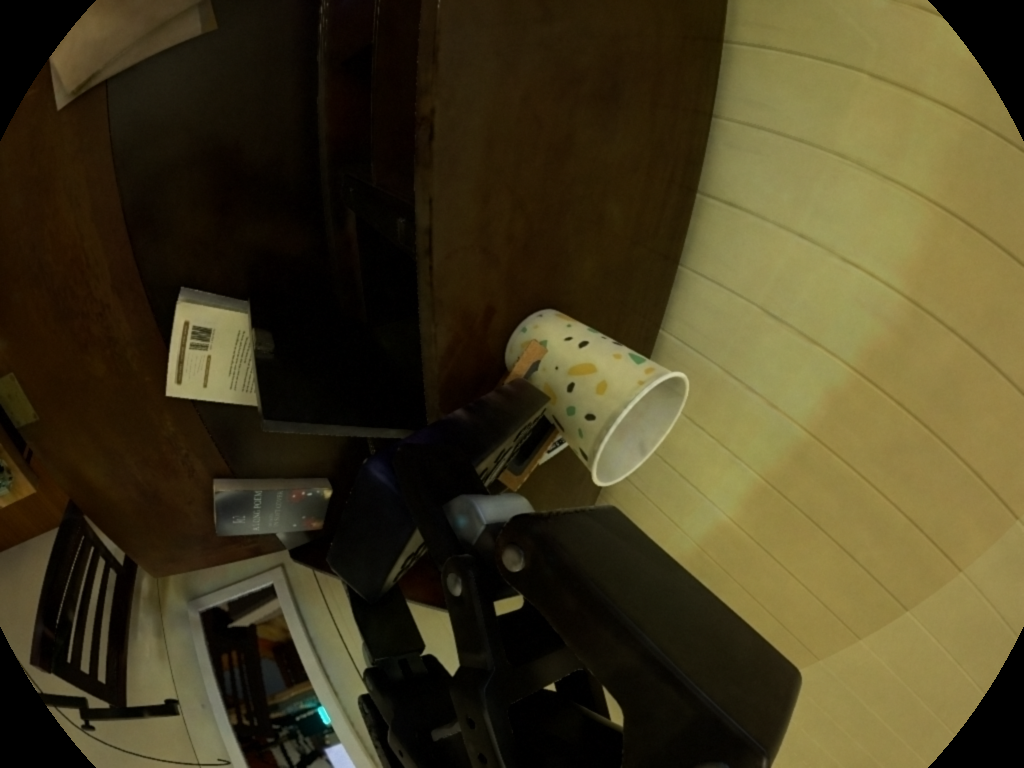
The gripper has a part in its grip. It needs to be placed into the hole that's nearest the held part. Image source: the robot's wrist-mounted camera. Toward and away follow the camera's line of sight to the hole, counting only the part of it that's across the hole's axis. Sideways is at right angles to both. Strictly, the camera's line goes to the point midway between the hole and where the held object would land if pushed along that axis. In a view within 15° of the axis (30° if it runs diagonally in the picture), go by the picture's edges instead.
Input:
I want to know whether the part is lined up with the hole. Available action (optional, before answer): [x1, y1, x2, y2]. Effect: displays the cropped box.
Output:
[300, 330, 600, 630]
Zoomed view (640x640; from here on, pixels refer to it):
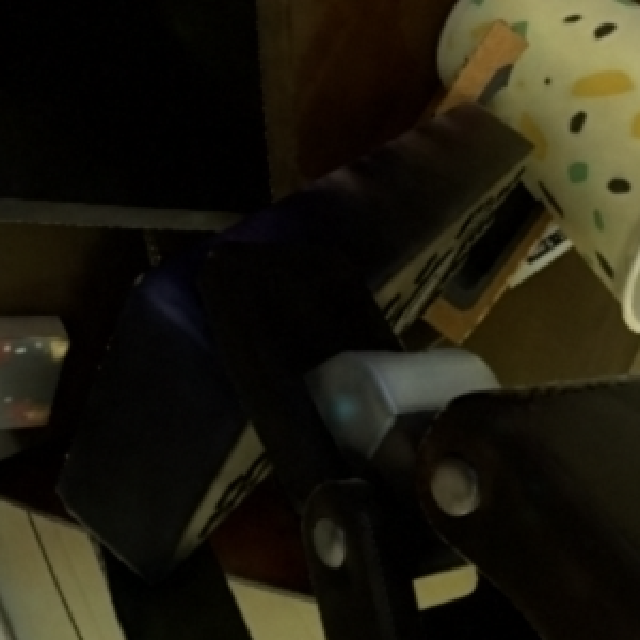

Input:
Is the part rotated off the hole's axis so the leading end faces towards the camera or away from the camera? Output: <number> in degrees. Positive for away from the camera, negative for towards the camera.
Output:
-5.3

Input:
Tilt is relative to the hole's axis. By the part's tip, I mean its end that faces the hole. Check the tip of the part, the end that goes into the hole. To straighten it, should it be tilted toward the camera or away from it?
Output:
Away from it

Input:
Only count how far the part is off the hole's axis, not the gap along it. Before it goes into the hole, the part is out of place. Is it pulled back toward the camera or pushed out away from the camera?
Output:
Pushed out

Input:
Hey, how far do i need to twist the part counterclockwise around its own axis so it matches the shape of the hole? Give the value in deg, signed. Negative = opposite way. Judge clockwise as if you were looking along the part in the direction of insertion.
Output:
-0.9

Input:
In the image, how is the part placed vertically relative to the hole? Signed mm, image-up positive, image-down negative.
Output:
+2.6 mm

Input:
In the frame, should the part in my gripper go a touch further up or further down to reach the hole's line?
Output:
down

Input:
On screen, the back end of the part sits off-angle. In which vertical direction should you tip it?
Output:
Up

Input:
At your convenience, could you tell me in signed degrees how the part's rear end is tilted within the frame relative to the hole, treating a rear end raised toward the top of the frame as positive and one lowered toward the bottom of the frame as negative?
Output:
-4.3°

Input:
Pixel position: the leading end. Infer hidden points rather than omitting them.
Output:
[456, 197]

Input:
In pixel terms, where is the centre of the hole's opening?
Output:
[486, 190]

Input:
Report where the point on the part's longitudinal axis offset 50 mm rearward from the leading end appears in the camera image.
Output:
[385, 257]

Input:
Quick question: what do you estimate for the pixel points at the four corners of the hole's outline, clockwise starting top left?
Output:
[502, 79], [583, 138], [469, 294], [396, 237]

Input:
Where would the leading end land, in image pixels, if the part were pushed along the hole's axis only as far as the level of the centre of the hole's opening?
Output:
[476, 186]

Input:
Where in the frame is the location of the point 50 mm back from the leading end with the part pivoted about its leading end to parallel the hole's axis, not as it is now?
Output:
[392, 234]
